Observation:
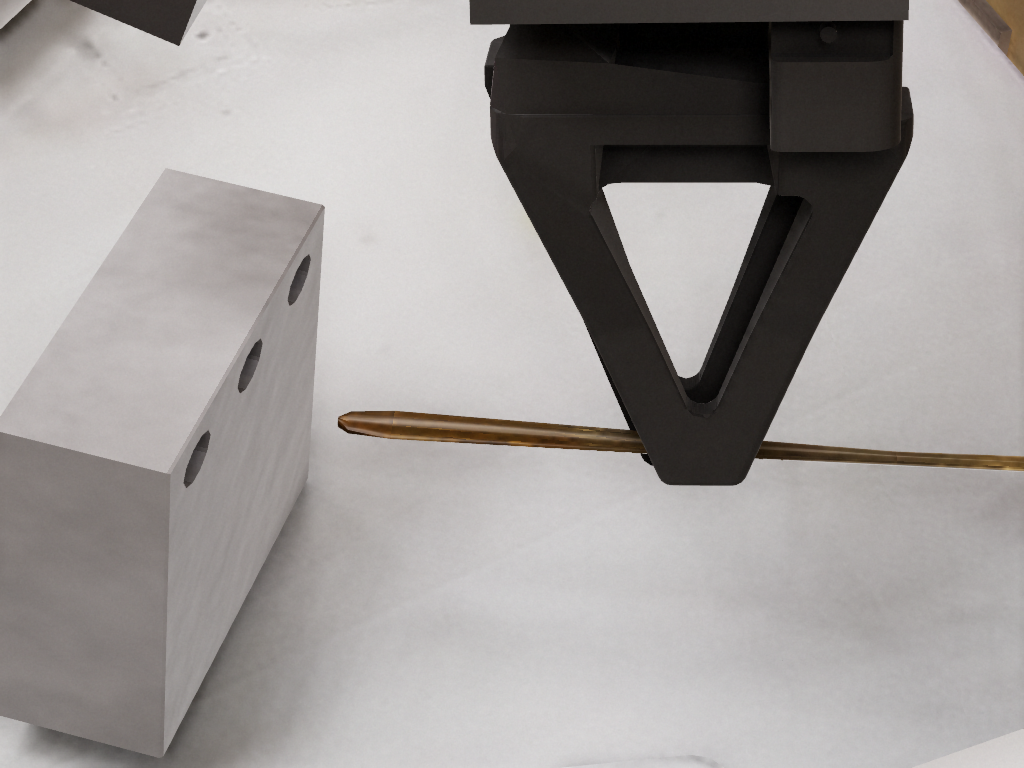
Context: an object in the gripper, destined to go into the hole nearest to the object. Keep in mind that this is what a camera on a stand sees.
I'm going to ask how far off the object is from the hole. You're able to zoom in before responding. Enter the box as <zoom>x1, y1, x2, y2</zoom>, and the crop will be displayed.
<zoom>90, 180, 510, 600</zoom>
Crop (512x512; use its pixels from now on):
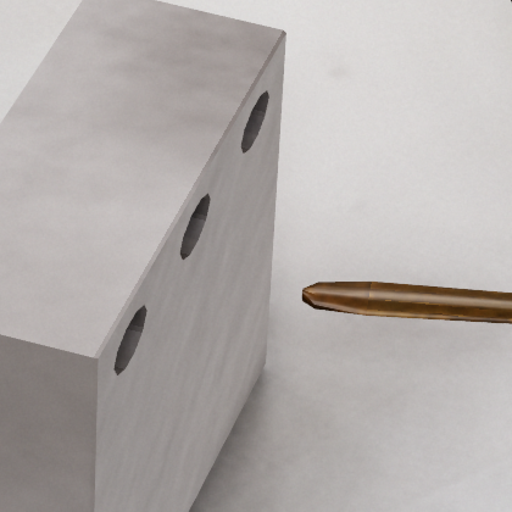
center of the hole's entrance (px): [195, 227]
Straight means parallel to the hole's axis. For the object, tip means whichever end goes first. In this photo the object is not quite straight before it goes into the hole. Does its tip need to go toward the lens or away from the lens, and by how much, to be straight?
Away from the lens, 6°
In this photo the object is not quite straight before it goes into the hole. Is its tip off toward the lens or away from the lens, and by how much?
Toward the lens, 6°
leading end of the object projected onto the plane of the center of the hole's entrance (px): [194, 268]
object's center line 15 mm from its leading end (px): [405, 301]
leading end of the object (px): [302, 294]
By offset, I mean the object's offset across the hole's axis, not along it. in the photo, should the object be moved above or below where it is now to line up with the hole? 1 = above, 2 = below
1
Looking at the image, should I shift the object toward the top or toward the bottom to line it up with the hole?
Shift it toward the top of the image.
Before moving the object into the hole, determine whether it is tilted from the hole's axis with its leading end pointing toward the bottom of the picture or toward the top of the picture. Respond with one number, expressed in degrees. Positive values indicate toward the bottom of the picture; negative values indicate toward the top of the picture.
10
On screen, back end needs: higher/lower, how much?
Lower, 10°
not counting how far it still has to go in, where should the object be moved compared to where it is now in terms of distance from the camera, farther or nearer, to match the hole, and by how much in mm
nearer, 5.7 mm
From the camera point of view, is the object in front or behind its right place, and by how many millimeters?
Behind, 5.7 mm
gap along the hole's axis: 16.4 mm
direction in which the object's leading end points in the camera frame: [-1.00, -0.06, 0.04]
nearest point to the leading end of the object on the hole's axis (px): [304, 253]
